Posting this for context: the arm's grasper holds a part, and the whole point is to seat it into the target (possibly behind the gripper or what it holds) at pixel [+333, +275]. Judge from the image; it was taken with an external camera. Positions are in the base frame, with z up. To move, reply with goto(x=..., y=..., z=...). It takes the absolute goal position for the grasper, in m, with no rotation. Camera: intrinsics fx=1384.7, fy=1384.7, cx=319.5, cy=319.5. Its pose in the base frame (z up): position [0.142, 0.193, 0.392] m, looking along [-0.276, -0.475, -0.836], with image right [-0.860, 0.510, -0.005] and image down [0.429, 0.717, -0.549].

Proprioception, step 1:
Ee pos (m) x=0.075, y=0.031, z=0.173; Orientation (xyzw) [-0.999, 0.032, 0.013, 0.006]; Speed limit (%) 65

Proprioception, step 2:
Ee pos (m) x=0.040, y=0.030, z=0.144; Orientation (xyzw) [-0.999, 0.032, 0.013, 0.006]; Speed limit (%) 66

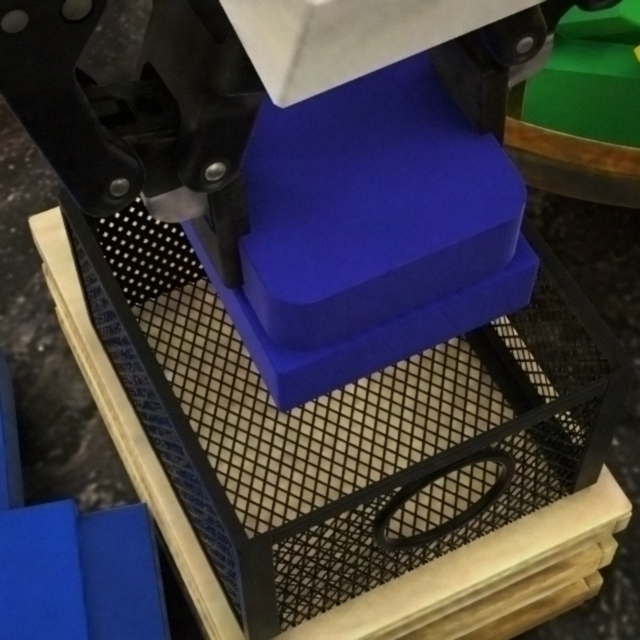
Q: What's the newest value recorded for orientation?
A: [-0.999, 0.032, 0.013, 0.006]

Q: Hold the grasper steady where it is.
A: goto(x=0.040, y=0.030, z=0.144)

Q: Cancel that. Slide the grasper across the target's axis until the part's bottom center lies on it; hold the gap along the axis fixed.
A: goto(x=0.044, y=0.032, z=0.144)

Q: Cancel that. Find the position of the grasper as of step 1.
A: x=0.075, y=0.031, z=0.173
